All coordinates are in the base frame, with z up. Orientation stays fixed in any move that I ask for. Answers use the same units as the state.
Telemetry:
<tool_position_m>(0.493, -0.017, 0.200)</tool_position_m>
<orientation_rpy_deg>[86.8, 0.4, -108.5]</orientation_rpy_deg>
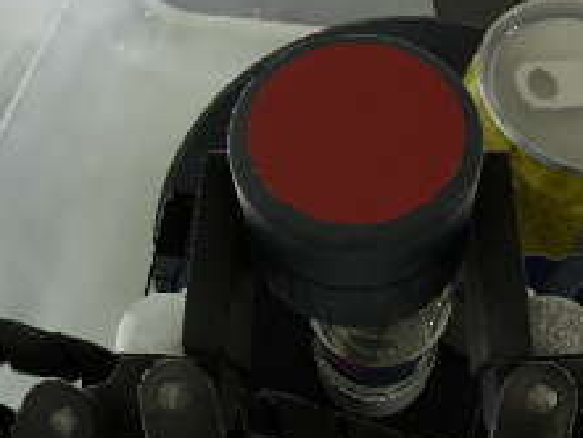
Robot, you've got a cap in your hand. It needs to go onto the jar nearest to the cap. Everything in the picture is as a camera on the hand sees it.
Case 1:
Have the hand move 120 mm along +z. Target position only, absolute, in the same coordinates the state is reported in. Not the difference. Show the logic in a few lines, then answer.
Now at (0.493, -0.017, 0.200)
Move by (0.000, 0.000, 0.120)
x: 0.493 + 0.000 = 0.493
y: -0.017 + 0.000 = -0.017
z: 0.200 + 0.120 = 0.320
=> (0.493, -0.017, 0.320)
